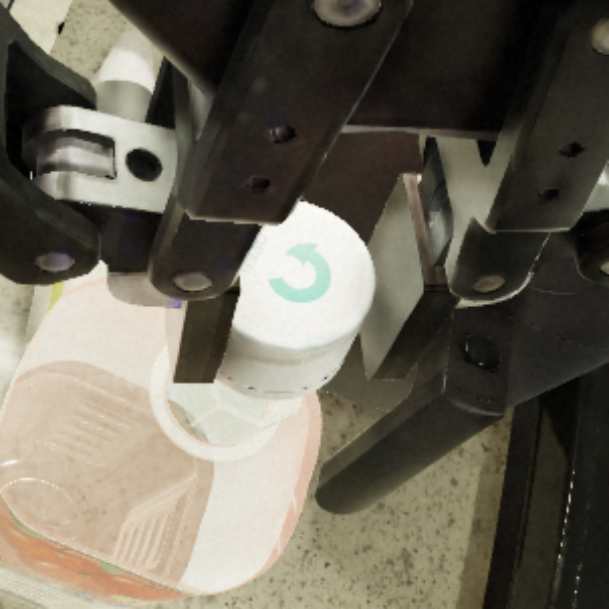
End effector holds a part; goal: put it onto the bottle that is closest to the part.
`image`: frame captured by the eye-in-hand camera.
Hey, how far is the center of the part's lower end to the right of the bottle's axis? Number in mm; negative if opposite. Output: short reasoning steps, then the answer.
Leading end at (269, 326), bottle at (257, 369)
Gap along the axis ≈ 20.2 mm
Pushed straight on, it lands at (232, 356)
Its miss has a component of 25.2 px to the left
Scale that way ≈ 4.44 px/mm
Offset = 25.2 / 4.44 = 5.7 mm
Answer: -5.7

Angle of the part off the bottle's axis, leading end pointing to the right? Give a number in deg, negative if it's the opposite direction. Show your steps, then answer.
Leading end at (269, 326)
20 mm back along its center line: (287, 277)
If it were straight, that would be at (315, 291)
The difference has a component of 25.6 px to the left
At about 5.33 px/mm, that's 25.6 / 5.33 = 4.8 mm
Its rear end leans asin(4.8 / 20) = 14° that way, so its leading end points to the right
Answer: 14

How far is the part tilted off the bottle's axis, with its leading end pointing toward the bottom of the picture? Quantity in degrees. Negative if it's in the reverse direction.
6

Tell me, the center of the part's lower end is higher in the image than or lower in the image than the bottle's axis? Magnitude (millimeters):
higher, 2.3 mm
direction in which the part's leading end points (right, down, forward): [-0.02, 0.32, 0.95]
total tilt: 15°
